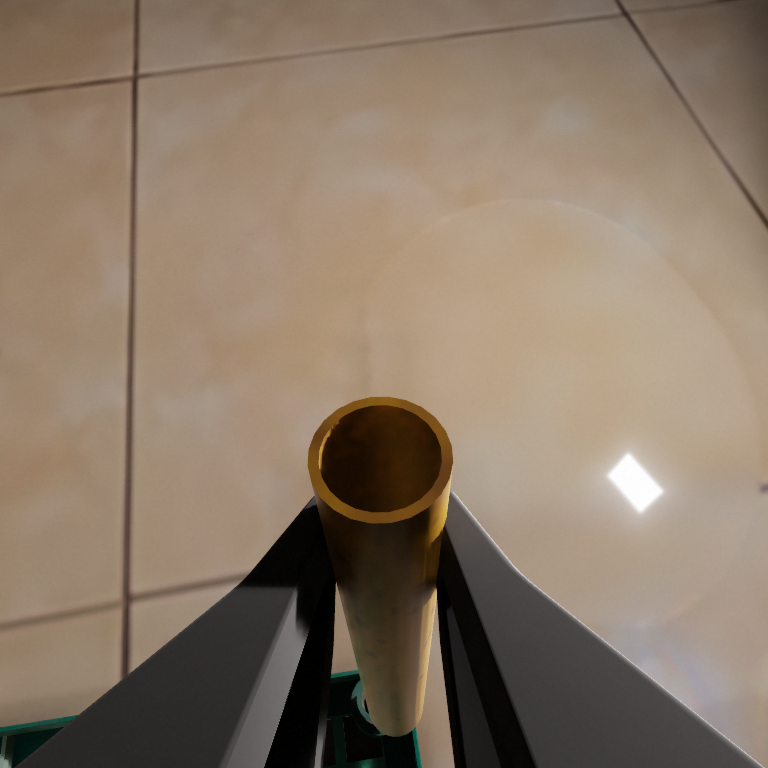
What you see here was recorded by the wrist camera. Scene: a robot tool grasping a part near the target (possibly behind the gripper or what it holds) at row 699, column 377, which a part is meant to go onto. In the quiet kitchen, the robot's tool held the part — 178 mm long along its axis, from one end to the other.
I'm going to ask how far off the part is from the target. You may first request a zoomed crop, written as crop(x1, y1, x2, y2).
crop(320, 630, 450, 760)
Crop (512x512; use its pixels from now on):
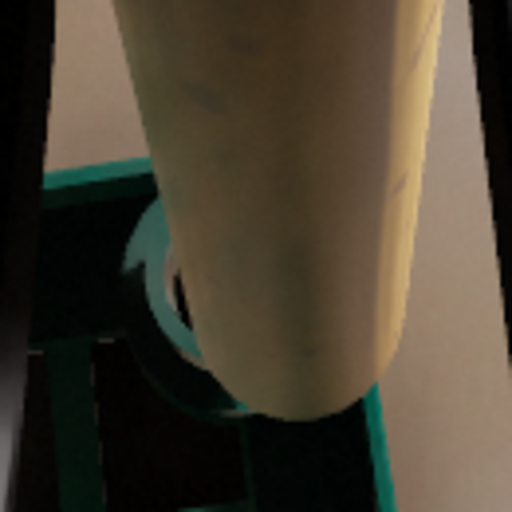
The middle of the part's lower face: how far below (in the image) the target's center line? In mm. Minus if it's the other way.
3.2
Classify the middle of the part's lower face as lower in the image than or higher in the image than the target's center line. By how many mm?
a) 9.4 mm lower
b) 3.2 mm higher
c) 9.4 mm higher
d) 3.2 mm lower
d
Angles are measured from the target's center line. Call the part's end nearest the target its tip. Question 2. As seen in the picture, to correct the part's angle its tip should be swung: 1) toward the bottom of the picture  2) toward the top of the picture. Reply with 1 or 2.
2
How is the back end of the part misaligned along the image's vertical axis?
Tilted up
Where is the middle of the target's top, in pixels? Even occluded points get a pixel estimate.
[224, 271]
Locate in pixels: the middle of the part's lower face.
[297, 299]
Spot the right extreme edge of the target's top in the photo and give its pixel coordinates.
[305, 271]
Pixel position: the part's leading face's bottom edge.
[297, 421]
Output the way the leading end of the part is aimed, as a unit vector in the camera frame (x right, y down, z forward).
[0.03, 0.59, 0.80]
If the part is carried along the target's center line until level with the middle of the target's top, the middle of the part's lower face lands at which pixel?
[297, 309]
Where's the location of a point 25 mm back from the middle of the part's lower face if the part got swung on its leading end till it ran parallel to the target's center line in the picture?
[296, 281]
